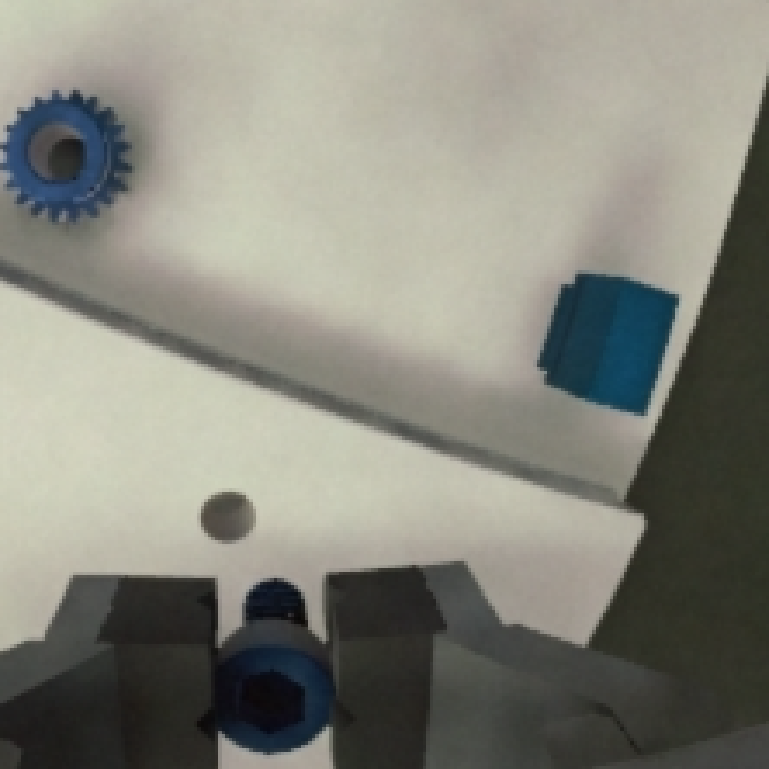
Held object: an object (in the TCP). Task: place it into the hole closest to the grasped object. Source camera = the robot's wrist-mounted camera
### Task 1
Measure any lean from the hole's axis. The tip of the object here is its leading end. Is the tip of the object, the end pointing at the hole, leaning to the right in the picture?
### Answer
Yes
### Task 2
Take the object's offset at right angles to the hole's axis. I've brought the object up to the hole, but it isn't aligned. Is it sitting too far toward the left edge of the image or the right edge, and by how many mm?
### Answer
The right edge, 3.6 mm
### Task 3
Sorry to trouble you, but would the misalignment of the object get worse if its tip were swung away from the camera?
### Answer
Yes
